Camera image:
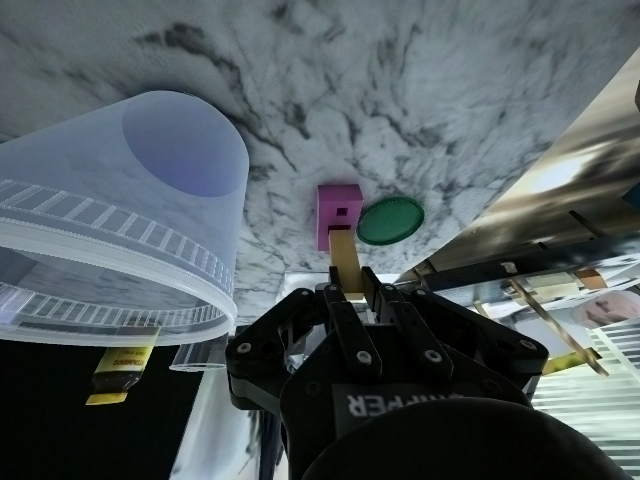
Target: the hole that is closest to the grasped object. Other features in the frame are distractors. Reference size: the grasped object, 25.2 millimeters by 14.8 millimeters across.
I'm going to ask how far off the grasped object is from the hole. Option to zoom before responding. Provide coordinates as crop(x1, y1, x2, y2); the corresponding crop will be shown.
crop(260, 170, 400, 310)
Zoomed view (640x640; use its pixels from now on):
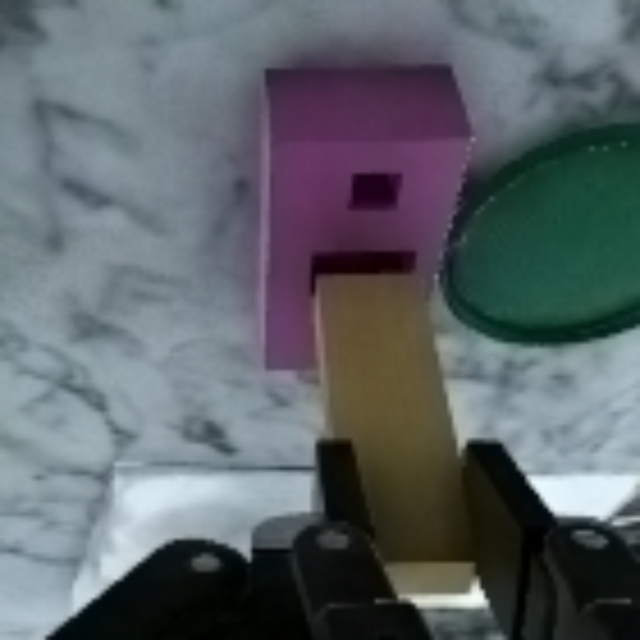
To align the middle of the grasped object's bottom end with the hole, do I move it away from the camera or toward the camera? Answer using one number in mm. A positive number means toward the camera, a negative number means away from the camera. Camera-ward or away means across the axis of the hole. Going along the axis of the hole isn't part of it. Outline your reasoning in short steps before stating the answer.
Leading end at [365, 293], hole at [362, 273]
Gap along the axis ≈ 8.2 mm
Pushed straight in, it lands at [361, 269]
Its miss has a component of 4.2 px toward the camera
Scale that way ≈ 2.58 px/mm
Offset = 4.2 / 2.58 = 1.6 mm
=> -1.6
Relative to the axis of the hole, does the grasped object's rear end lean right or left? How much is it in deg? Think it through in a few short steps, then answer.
Leading end at [365, 293]
50 mm back along its center line: [393, 469]
If it were straight, that would be at [398, 476]
The difference has a component of 3.5 px left
At about 4.83 px/mm, that's 3.5 / 4.83 = 0.7 mm
Its rear end leans asin(0.7 / 50) = 1° that way, so its leading end points right
=> left, 1°
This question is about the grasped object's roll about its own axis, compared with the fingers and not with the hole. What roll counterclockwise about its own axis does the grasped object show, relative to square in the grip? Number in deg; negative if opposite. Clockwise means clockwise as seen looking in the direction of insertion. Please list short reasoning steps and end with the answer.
Across its leading end, its midline runs from [314, 295] to [416, 292]
Square in the fingers, that would run from [314, 294] to [416, 293]
So it's rolled about 1° counterclockwise
=> 1
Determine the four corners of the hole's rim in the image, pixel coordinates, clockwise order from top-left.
[312, 253], [418, 250], [408, 291], [308, 295]
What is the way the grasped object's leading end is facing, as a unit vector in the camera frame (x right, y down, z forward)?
[-0.04, -0.75, 0.66]
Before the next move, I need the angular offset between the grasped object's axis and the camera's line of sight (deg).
47°
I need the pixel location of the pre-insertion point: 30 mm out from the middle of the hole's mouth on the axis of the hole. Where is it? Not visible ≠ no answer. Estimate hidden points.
[379, 370]
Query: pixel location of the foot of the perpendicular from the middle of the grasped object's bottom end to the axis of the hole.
[366, 298]
